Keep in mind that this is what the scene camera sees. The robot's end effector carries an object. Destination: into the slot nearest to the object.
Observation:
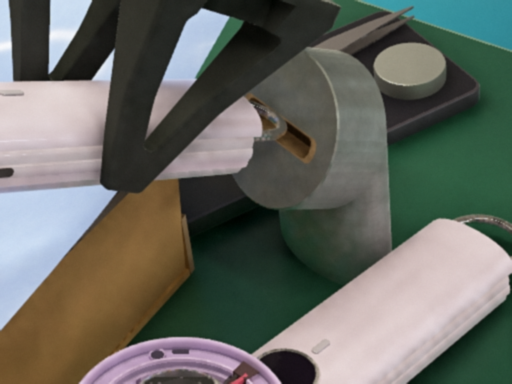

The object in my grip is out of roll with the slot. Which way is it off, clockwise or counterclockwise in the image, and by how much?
Counterclockwise, by 2°.
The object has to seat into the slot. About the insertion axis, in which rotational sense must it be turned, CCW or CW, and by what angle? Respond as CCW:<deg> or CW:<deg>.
CW:2
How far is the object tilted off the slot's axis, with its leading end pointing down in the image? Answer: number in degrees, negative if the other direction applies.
-4
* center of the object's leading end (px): x=275, y=115
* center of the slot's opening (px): x=277, y=127
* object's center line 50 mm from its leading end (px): x=161, y=120
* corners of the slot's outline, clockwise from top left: x=250, y=95, x=313, y=140, x=305, y=161, x=243, y=115
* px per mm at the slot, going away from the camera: 2.1
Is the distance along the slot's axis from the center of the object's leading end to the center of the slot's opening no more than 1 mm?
yes
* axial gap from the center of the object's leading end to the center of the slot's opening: 1 mm
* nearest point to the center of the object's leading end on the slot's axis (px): x=275, y=127
